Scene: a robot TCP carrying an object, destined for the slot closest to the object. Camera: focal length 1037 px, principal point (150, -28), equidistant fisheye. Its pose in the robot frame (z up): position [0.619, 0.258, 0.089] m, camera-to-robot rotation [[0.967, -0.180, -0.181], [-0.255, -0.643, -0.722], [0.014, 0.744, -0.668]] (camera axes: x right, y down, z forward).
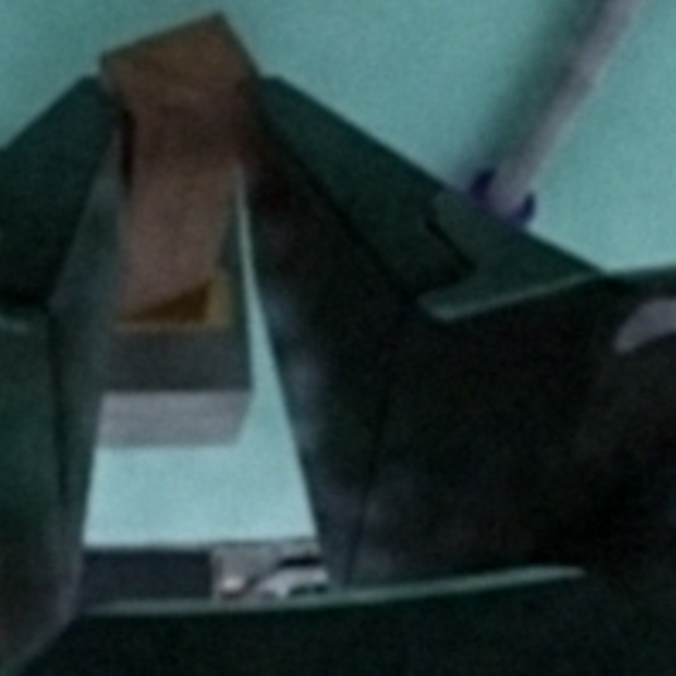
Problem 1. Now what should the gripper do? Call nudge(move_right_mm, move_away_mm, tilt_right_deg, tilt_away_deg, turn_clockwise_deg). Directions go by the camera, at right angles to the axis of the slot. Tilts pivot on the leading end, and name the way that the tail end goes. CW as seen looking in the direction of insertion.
nudge(0.0, 0.4, 0, 0, 24)

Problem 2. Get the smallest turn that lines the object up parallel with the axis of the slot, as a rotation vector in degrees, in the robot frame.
[0, 0, 0]

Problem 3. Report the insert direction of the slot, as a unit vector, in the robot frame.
[-0.28, -0.96, 0.00]

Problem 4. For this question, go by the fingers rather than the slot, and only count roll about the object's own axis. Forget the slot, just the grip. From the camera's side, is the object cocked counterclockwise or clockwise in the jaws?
counterclockwise
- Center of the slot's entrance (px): (162, 299)
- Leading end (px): (163, 289)
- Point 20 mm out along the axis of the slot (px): (167, 237)
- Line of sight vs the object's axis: 25°
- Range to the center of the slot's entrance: 15.3 cm
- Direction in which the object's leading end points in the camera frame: [-0.02, 0.67, 0.74]
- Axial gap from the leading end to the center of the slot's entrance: 4 mm
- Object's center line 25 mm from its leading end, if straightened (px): (169, 204)
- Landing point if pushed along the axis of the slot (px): (162, 301)
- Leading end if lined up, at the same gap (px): (163, 287)
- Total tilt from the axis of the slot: 0°
